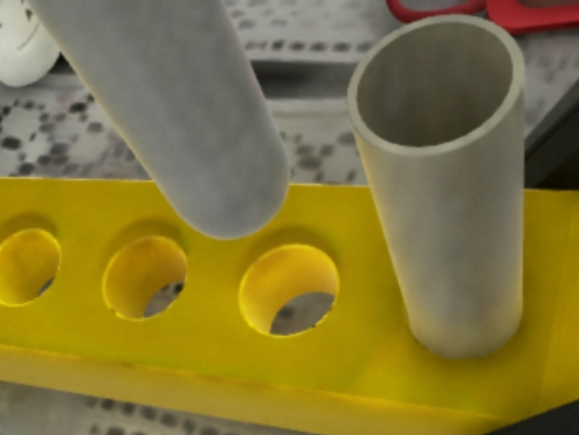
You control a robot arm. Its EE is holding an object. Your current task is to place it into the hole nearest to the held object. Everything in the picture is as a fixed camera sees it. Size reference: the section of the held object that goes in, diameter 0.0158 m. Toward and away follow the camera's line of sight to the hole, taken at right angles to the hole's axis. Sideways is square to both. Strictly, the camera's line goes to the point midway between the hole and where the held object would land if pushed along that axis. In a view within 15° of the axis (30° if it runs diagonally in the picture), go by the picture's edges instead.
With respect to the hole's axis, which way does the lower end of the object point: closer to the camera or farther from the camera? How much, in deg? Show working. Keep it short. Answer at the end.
If it were straight, the object would be seen about 37° from end-on
It's seen about 38° from end-on
Its top leans 38 - 37 = 1° farther from the camera, so its lower end points closer to the camera
Final answer: 1° closer

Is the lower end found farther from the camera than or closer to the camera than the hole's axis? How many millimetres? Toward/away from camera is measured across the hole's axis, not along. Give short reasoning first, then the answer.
Lower end at (241, 201), hole at (287, 289)
Gap along the axis ≈ 30.5 mm
Pushed straight in, it lands at (297, 297)
Its miss has a component of 11.7 px closer to the camera
Scale that way ≈ 5.27 px/mm
Offset = 11.7 / 5.27 = 2.2 mm
Final answer: 2.2 mm closer
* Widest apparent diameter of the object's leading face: 102 px
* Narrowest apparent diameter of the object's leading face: 78 px
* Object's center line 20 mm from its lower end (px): (187, 105)
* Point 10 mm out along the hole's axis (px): (271, 262)
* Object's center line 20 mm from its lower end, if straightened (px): (189, 108)
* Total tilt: 2°
